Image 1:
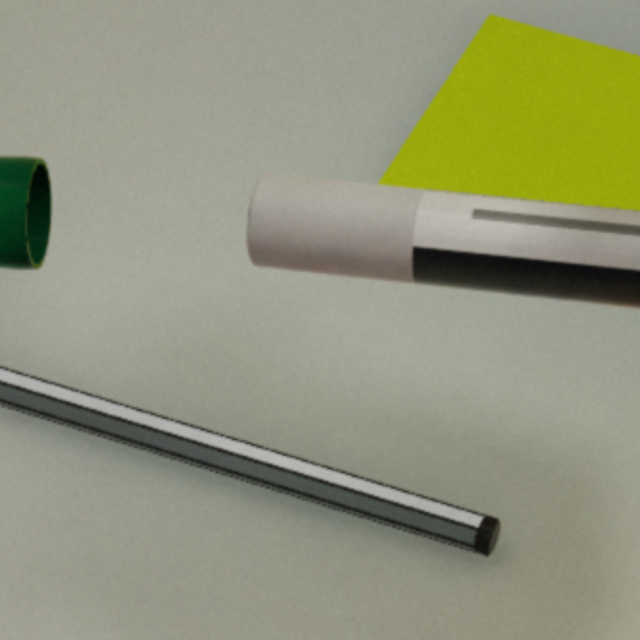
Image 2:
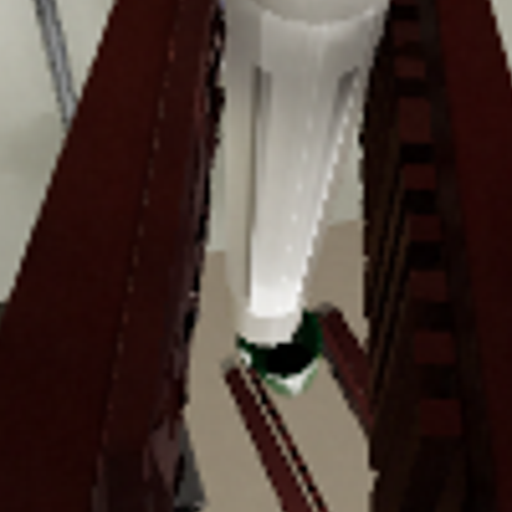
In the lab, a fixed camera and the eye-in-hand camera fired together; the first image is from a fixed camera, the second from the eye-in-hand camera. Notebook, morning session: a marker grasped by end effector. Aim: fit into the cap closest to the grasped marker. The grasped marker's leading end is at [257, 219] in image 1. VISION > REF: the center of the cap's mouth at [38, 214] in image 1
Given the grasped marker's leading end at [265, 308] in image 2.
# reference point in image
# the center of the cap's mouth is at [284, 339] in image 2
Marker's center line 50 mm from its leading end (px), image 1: [605, 256]
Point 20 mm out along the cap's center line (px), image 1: [176, 220]
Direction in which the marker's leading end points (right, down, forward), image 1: [-0.97, -0.12, 0.23]
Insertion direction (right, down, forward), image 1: [-0.98, -0.05, 0.17]
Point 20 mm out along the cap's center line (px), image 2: [280, 321]
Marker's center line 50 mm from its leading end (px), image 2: [276, 224]
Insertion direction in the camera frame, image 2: [-0.02, 0.41, 0.91]
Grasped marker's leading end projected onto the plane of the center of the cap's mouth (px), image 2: [272, 337]
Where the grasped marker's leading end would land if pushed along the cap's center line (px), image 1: [42, 210]

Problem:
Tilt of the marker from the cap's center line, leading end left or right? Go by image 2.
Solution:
Left

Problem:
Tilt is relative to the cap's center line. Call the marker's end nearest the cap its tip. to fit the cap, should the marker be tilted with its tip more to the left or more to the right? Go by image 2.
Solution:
right

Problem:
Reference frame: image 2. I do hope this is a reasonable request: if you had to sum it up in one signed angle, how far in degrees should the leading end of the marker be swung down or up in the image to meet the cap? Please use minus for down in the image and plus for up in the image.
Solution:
+2°

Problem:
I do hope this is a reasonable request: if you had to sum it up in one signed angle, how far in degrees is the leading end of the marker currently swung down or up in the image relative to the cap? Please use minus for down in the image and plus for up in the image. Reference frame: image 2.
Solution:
-2°

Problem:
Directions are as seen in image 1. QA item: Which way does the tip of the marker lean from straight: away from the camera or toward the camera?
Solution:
The tip leans 4° away from the camera.

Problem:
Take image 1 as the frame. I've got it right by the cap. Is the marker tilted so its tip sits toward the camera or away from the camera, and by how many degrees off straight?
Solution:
Tip away from the camera, 4°

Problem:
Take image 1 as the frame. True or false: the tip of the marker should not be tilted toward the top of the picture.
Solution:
True
